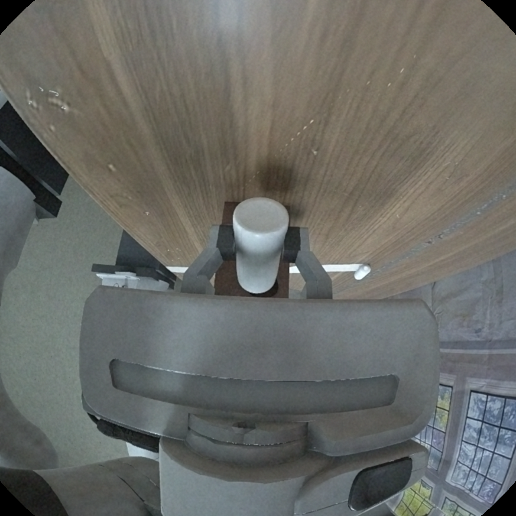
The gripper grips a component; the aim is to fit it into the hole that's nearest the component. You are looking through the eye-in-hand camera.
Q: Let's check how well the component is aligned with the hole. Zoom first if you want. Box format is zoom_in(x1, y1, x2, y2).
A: zoom_in(190, 190, 330, 330)
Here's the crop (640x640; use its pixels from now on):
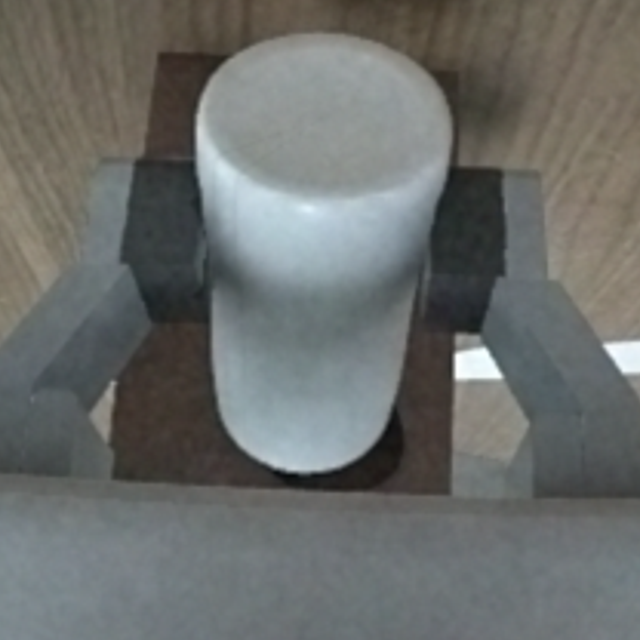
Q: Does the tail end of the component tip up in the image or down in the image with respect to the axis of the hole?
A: up
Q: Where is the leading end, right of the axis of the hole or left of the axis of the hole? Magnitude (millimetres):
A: left, 6 mm
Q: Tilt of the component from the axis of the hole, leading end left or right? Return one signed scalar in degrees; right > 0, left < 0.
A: 0
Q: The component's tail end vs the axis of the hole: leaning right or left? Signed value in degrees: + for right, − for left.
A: 0
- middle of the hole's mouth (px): (332, 422)
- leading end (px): (304, 401)
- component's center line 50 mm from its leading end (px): (315, 246)
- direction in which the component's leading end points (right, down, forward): [-0.04, 0.52, 0.86]
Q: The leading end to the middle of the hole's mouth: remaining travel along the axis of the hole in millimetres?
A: Unclear from nearly end-on: probably 9 to 32 mm. A side view would help.
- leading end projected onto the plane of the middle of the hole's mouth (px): (302, 419)
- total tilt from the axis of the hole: 13°
